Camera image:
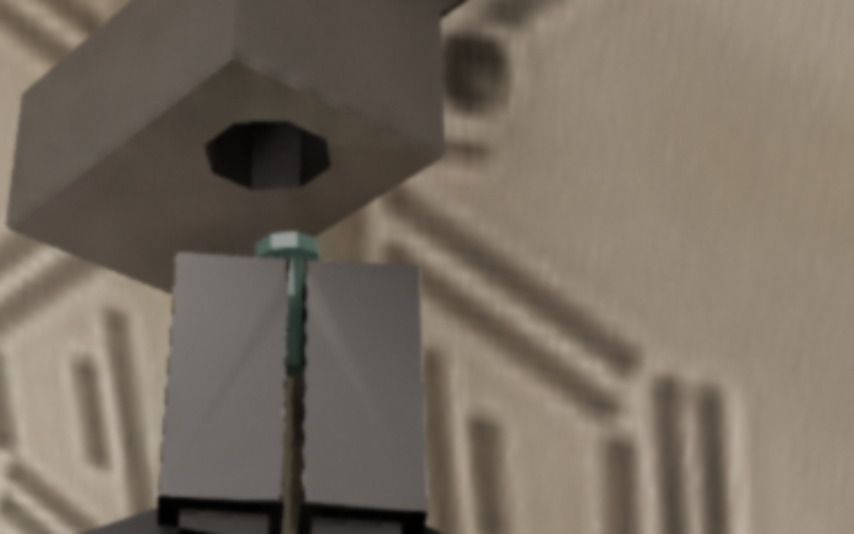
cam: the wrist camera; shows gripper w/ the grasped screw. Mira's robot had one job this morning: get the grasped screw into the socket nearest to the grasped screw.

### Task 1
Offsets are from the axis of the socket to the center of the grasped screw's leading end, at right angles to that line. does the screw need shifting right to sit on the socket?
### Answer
no

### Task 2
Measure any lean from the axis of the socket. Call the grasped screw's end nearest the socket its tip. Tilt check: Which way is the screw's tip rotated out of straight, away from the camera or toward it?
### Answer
The tip is rotated 5° toward the camera.

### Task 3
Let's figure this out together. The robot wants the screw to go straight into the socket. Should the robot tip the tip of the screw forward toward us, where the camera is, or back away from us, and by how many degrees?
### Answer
Back away from us, 5 degrees.

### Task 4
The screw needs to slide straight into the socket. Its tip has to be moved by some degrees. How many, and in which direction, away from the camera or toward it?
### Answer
5 degrees, away from the camera.

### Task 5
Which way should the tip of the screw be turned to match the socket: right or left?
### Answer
Right

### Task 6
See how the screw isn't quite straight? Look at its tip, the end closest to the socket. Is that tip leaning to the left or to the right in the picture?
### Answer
Left

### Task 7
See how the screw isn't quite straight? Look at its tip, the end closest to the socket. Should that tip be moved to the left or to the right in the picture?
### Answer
Right
